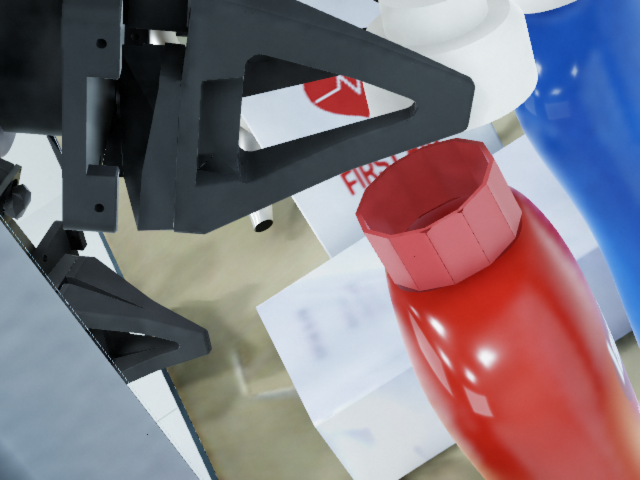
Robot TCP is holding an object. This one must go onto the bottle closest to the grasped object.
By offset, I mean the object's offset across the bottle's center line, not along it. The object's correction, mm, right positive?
-19 mm
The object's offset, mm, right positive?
19 mm
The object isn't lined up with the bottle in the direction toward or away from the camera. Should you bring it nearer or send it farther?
Nearer
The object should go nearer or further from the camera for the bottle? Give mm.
Nearer, 20 mm.
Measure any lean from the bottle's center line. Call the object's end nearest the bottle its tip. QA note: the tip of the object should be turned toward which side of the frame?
Right
